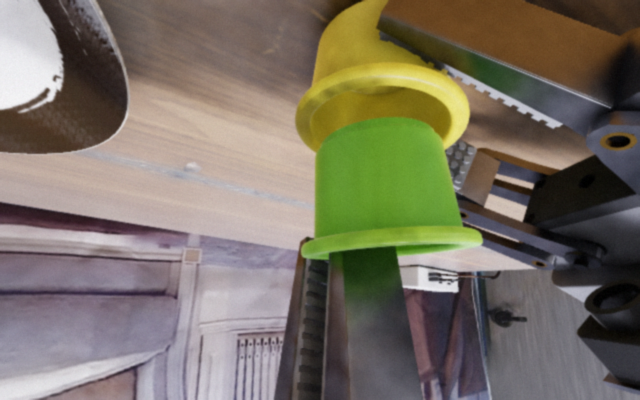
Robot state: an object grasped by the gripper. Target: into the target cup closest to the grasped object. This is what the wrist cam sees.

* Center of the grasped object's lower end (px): [375, 145]
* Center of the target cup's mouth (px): [377, 133]
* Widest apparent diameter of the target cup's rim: 143 px
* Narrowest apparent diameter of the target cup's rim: 76 px
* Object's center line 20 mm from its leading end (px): [382, 205]
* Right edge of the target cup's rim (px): [450, 131]
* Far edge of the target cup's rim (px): [376, 164]
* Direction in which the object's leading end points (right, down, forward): [-0.05, -0.97, 0.25]
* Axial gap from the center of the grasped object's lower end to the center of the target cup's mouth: 4.7 mm
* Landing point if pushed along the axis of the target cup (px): [375, 133]
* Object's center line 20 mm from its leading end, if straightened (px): [374, 204]
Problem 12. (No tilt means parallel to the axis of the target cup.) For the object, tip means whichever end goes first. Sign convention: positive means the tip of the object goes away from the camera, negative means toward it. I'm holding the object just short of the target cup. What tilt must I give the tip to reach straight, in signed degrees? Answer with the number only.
5
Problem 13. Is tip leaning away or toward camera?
toward
